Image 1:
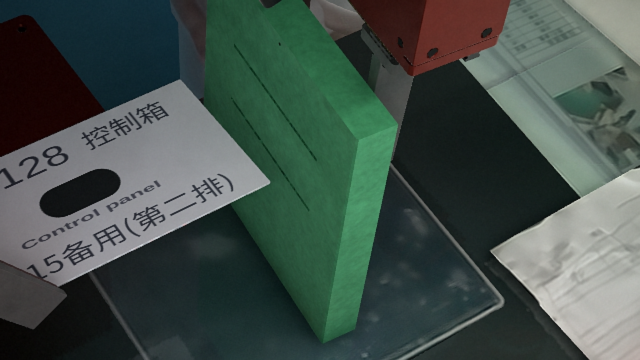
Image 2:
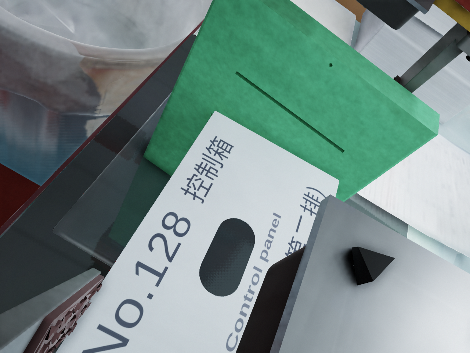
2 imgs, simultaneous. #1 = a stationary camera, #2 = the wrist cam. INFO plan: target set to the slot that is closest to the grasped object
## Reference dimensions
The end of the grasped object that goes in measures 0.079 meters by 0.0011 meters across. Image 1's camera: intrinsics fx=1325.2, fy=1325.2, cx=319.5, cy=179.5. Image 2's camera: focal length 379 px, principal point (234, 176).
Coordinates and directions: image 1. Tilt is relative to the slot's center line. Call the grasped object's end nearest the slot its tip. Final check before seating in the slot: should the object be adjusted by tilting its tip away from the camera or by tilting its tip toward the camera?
It should be adjusted by tilting its tip 2° toward the camera.
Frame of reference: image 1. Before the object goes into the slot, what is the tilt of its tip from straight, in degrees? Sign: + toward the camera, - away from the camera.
-2°
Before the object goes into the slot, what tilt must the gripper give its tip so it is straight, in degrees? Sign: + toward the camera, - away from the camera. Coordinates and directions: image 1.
+2°
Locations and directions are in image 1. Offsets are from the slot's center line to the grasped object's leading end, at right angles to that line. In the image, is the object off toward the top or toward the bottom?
Bottom
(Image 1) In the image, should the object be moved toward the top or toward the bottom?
Top
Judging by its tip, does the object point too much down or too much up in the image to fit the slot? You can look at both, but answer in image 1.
up
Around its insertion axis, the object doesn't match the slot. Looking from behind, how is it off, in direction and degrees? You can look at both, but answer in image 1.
Counter-clockwise by 5°
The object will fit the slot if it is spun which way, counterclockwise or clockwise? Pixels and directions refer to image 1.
clockwise
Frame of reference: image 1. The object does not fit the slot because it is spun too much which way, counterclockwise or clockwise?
counterclockwise
